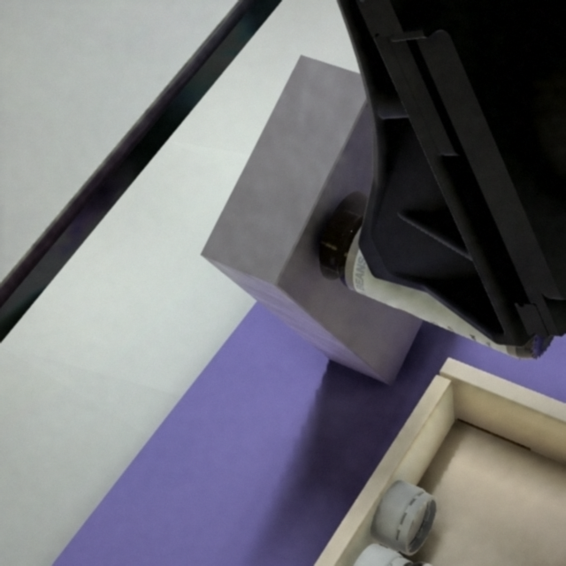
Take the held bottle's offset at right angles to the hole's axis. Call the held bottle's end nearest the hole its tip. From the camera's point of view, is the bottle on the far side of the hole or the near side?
The near side

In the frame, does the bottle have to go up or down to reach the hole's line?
It has to go up in the frame.

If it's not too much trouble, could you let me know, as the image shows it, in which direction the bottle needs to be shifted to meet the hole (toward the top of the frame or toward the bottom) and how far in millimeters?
Toward the top of the frame, 1.9 mm
